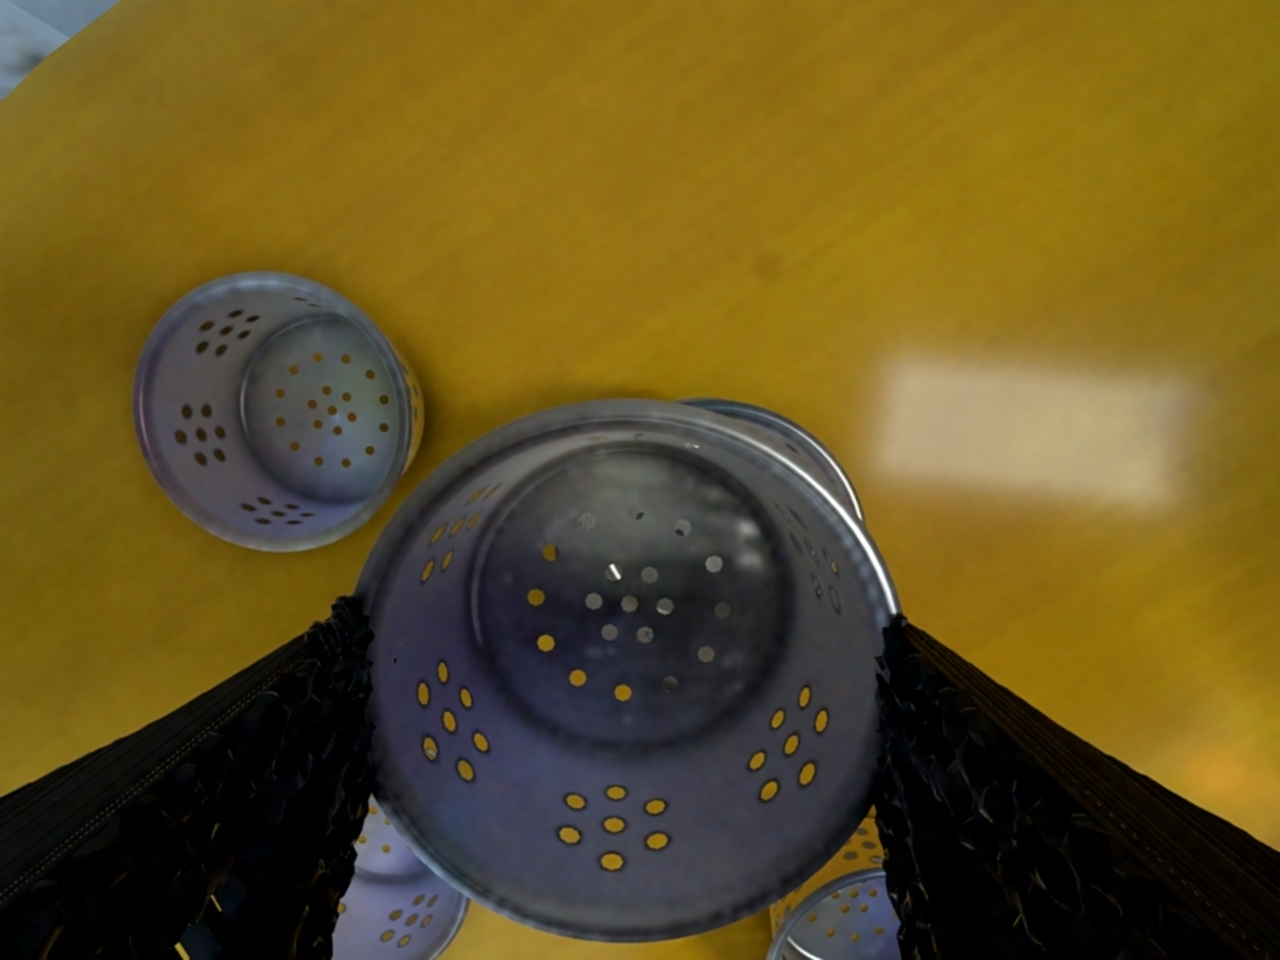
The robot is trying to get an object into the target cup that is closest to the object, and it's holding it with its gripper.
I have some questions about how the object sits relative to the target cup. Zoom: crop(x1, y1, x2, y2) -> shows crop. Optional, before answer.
crop(270, 160, 1020, 910)
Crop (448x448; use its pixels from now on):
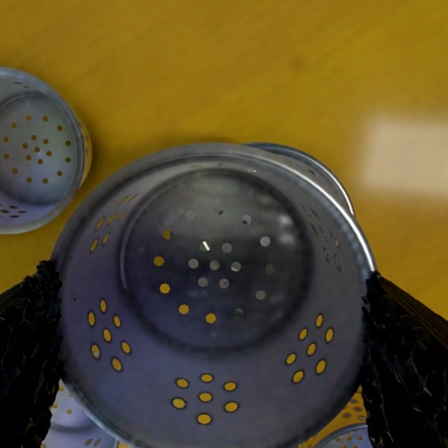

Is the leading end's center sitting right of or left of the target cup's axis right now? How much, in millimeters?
left, 18.3 mm

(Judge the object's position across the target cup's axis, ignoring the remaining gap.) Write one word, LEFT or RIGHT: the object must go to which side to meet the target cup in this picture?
RIGHT

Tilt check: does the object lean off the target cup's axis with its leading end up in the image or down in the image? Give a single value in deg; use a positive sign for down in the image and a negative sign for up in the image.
1

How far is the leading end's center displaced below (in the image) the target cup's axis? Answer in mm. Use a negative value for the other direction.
-1.3

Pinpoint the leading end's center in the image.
(214, 264)

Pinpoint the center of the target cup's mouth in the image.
(263, 238)

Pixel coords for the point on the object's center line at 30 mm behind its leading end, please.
(212, 303)

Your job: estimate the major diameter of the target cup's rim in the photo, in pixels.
172 px

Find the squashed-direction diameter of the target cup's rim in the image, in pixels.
165 px

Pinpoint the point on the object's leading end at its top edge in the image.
(214, 167)

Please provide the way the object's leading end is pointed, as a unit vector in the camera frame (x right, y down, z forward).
[0.00, -0.12, 0.99]

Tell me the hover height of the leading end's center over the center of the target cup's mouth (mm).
36.4 mm

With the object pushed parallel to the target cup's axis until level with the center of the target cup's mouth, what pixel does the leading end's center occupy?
(217, 235)

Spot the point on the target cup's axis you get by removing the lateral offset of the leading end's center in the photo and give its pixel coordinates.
(274, 268)

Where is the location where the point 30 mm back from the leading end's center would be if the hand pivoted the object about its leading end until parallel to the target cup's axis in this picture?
(211, 305)

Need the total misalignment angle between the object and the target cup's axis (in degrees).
1°
